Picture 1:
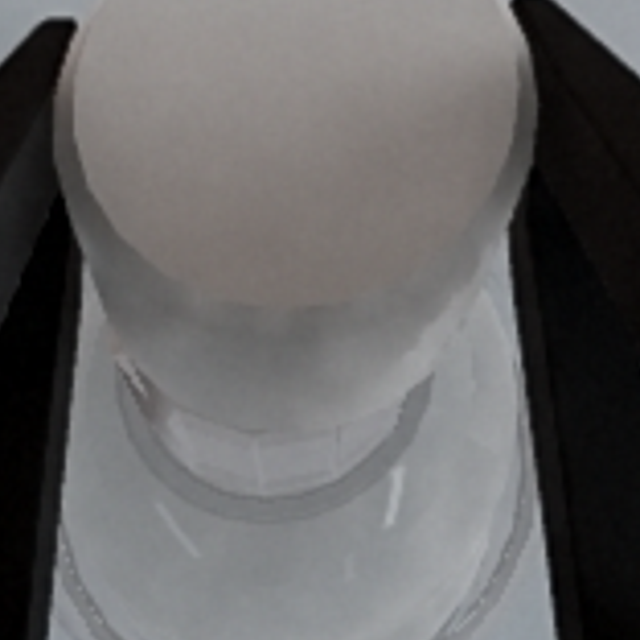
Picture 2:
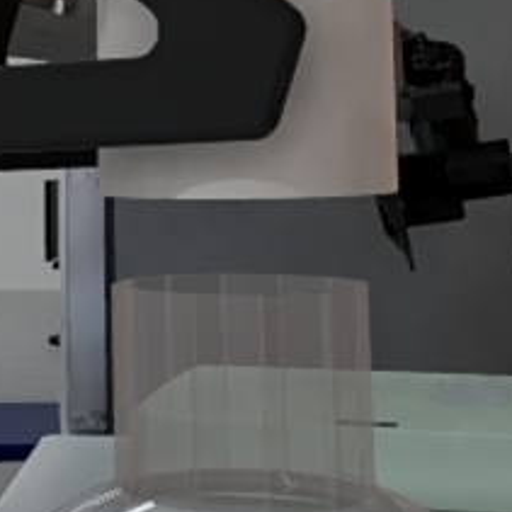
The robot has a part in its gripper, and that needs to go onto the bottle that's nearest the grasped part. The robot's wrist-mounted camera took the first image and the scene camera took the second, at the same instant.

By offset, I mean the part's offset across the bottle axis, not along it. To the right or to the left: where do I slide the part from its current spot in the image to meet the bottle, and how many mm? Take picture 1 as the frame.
To the left, 2.9 mm

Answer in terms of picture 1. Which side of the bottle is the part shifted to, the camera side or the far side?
The far side, 1.7 mm.
